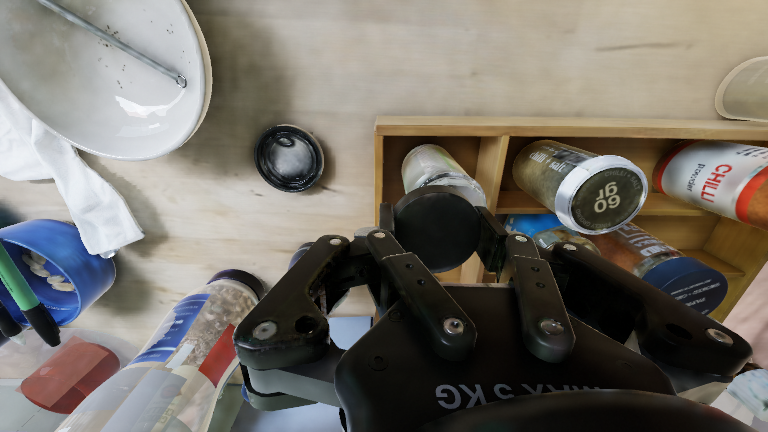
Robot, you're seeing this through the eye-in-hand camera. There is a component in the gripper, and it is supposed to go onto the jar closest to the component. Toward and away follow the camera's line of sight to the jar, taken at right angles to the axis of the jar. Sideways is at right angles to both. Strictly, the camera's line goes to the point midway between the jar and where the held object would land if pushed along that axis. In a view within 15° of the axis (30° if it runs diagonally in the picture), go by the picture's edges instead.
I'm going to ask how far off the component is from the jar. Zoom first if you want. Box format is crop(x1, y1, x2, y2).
crop(320, 120, 540, 340)
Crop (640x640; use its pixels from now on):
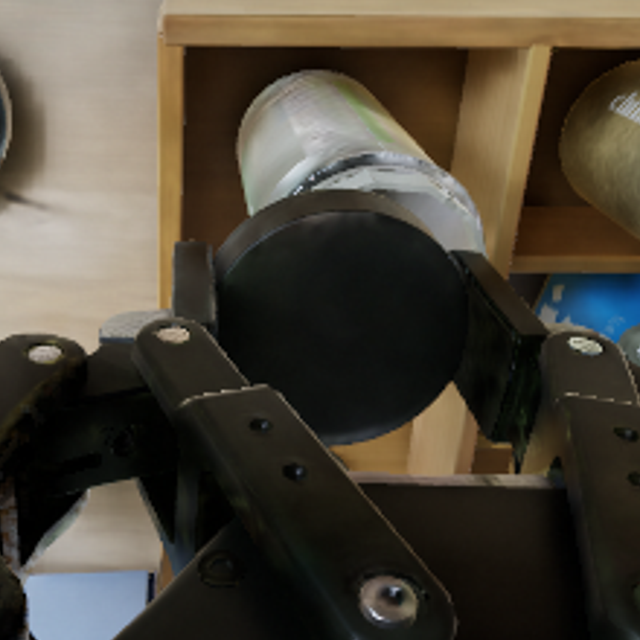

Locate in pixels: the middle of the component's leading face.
(325, 308)

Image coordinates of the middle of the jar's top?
(381, 283)

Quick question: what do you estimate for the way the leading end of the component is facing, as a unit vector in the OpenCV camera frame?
[-0.03, -0.41, 0.91]

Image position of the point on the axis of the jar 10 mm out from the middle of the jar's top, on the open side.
(393, 306)

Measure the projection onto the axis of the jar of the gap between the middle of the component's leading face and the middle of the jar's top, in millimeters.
6.0 mm

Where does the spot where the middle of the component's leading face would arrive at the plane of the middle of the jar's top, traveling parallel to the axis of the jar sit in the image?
(321, 295)

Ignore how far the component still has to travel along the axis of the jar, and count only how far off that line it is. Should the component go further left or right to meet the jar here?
right

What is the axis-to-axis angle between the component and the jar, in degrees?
2 deg
